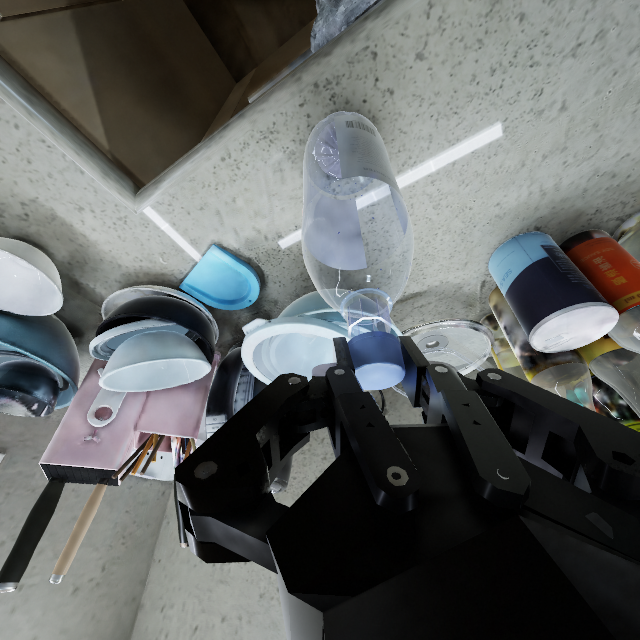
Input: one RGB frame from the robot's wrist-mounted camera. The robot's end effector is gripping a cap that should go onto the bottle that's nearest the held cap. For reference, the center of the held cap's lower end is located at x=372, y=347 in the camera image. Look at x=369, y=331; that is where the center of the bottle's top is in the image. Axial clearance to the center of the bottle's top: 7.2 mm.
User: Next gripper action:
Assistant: Move the cap 6 mm nearer to the camera. Then slide it straight on.
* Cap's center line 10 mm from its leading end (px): x=374, y=363
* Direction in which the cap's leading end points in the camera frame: [-0.02, -0.77, 0.64]
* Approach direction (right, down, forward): [-0.01, -0.76, 0.65]
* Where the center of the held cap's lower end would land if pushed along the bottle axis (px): x=370, y=337
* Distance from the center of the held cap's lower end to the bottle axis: 6 mm
